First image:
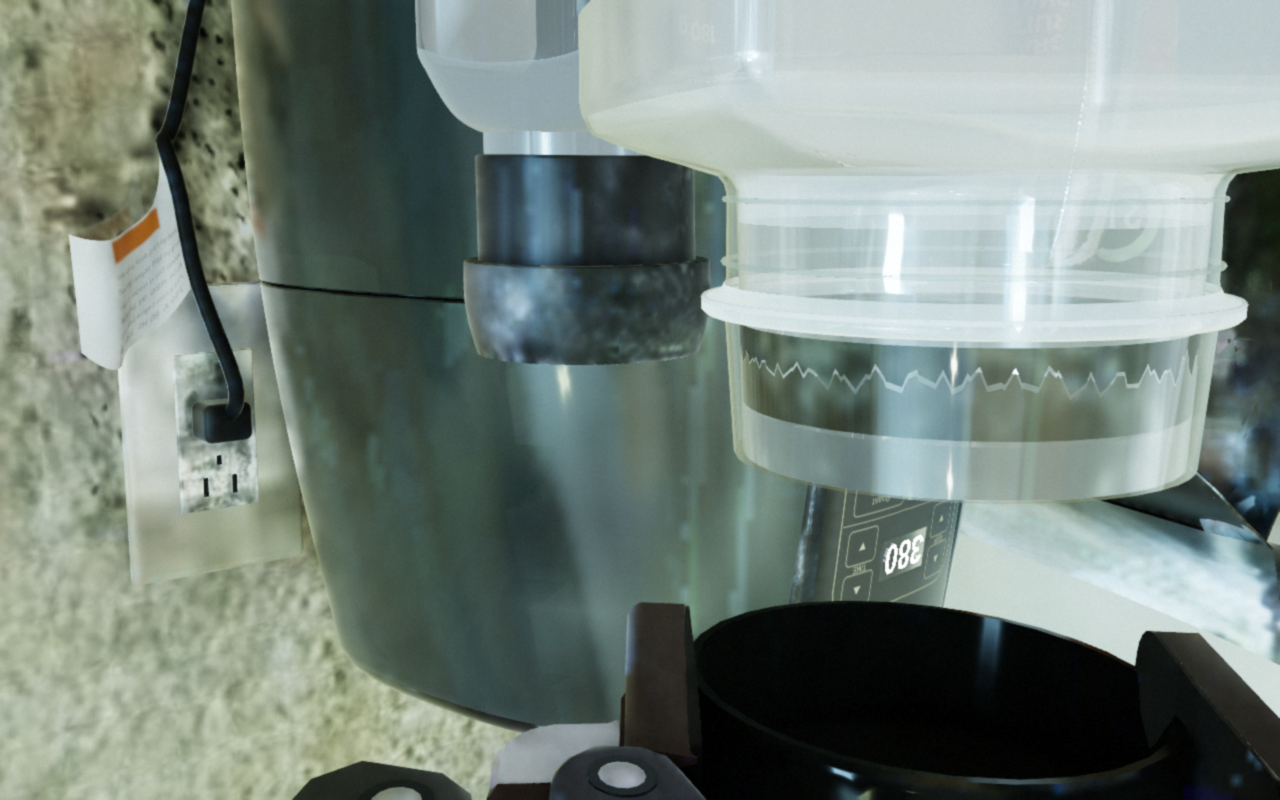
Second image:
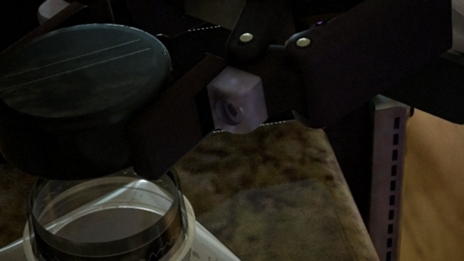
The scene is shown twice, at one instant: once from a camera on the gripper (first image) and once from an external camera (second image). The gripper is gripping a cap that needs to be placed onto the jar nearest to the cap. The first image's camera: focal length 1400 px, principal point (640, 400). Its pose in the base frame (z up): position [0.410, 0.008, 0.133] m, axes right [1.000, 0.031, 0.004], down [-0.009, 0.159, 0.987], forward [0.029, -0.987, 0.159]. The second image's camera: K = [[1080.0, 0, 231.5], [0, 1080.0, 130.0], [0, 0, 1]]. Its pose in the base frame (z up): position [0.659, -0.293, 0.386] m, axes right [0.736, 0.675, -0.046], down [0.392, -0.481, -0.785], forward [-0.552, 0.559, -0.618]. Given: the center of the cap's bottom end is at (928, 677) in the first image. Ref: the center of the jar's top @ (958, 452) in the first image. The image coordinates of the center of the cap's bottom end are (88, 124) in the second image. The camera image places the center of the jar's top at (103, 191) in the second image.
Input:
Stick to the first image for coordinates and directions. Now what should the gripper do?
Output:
Tilt the cap's tail end 4° right, pivoting on its leading end. Shift the cap 2.4 mm right and 1.1 mm away from the camera. Then guide it straight on.

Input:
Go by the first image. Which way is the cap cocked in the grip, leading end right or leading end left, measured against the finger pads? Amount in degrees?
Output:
0°
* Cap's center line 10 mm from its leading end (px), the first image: (920, 761)
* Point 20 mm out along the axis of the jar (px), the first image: (952, 629)
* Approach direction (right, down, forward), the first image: [0.00, -0.99, -0.16]
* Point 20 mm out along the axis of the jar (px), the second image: (95, 142)
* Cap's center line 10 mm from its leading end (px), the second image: (82, 97)
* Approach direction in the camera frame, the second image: [0.05, 0.78, 0.62]
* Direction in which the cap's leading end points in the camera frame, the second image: [0.10, 0.80, 0.59]
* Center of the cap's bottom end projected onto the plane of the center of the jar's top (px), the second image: (99, 187)
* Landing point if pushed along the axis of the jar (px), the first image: (935, 453)
